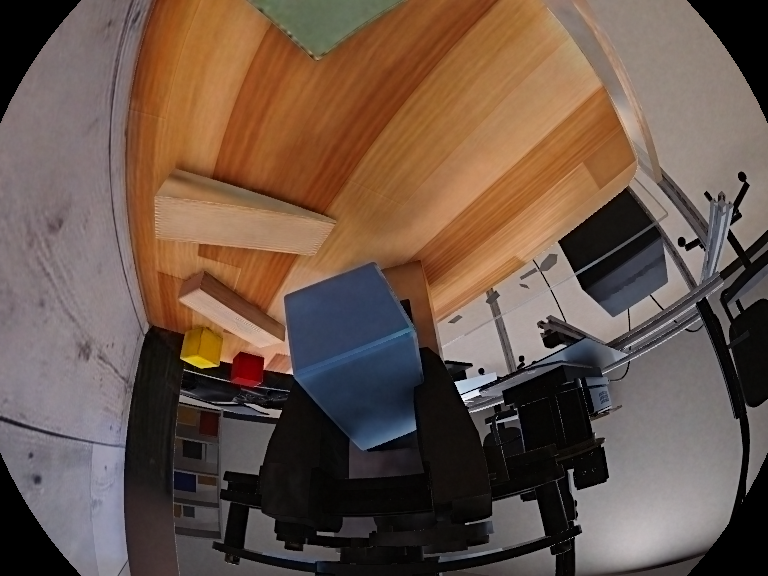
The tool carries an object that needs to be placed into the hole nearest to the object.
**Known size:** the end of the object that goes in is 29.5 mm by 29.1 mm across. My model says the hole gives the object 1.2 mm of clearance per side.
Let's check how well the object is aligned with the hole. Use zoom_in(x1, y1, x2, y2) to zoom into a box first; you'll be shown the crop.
zoom_in(210, 270, 460, 520)
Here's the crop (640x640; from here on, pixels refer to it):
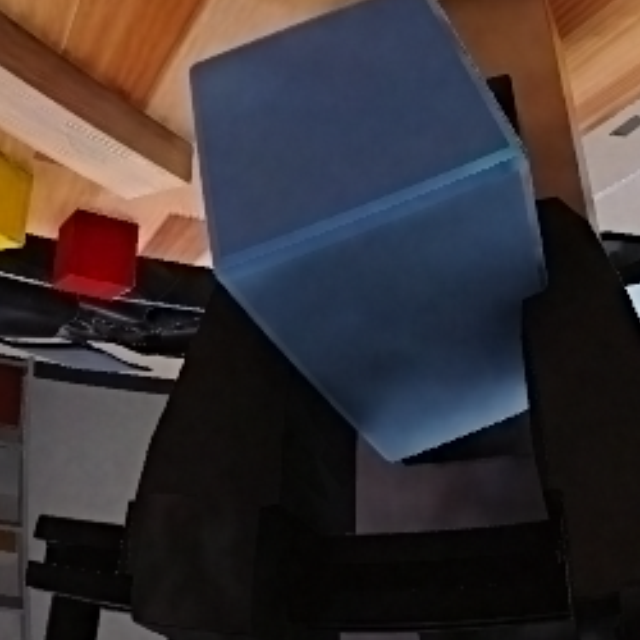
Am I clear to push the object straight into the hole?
Not yet. Tilt the object's back end 15° toward the bottom of the picture, pivoting on its leading end. Turn it 18° clockwise, as seen from its back end. Shift the object 1.9 mm toward the bottom of the picture and 1.0 mm to the far side. Then push it straight in.
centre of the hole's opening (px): (473, 377)
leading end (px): (445, 353)
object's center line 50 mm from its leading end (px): (359, 175)
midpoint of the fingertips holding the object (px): (427, 272)
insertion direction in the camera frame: [0.29, 0.51, 0.81]
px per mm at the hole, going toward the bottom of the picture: 5.1
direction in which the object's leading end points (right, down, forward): [0.18, 0.71, 0.68]
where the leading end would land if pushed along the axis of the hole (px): (482, 370)
